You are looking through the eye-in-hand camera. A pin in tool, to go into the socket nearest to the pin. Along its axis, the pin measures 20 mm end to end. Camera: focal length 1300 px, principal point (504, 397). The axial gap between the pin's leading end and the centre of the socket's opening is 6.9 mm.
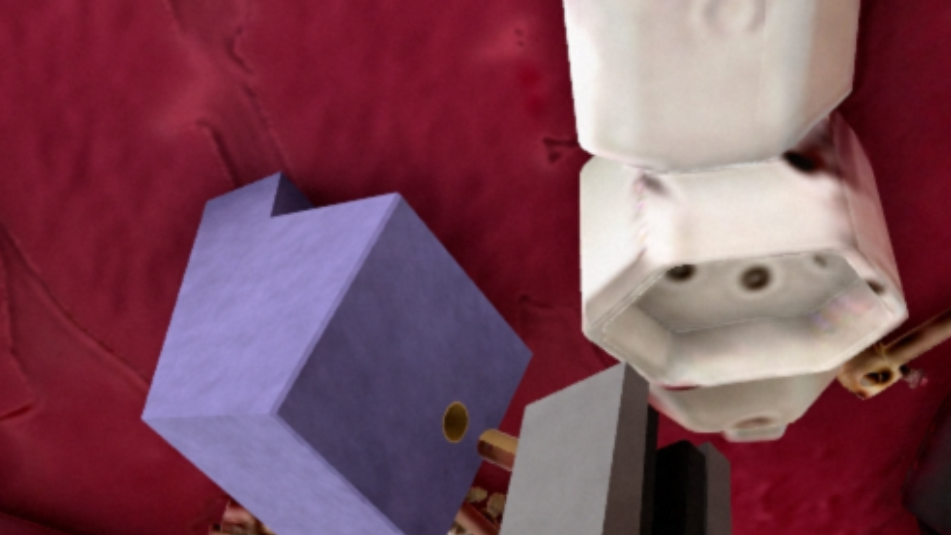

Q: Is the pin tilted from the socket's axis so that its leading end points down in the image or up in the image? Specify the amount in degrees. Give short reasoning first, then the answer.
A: Leading end at (485, 441)
10 mm back along its center line: (534, 465)
If it were straight, that would be at (550, 440)
The difference has a component of 24.2 px down in the image
At about 8.77 px/mm, that's 24.2 / 8.77 = 2.8 mm
Its tail end leans asin(2.8 / 10) = 16° that way, so its leading end points up in the image
Answer: Up, 16°
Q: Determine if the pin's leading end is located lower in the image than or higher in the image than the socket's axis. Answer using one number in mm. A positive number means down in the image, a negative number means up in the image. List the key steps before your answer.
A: Leading end at (485, 441), socket at (455, 422)
Gap along the axis ≈ 6.9 mm
Pushed straight in, it lands at (443, 442)
Its miss has a component of 20.1 px down in the image
Scale that way ≈ 8.07 px/mm
Offset = 20.1 / 8.07 = 2.5 mm
Answer: +2.5
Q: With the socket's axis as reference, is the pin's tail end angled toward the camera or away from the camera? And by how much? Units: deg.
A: Toward, 13°
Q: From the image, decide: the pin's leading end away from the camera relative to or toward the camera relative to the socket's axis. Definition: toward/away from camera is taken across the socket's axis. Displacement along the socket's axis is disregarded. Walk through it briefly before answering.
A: Leading end at (485, 441), socket at (455, 422)
Gap along the axis ≈ 6.9 mm
Pushed straight in, it lands at (443, 442)
Its miss has a component of 12.8 px toward the camera
Scale that way ≈ 5.55 px/mm
Offset = 12.8 / 5.55 = 2.3 mm
Answer: Toward
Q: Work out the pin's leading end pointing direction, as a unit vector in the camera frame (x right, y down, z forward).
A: [-0.57, -0.24, 0.79]
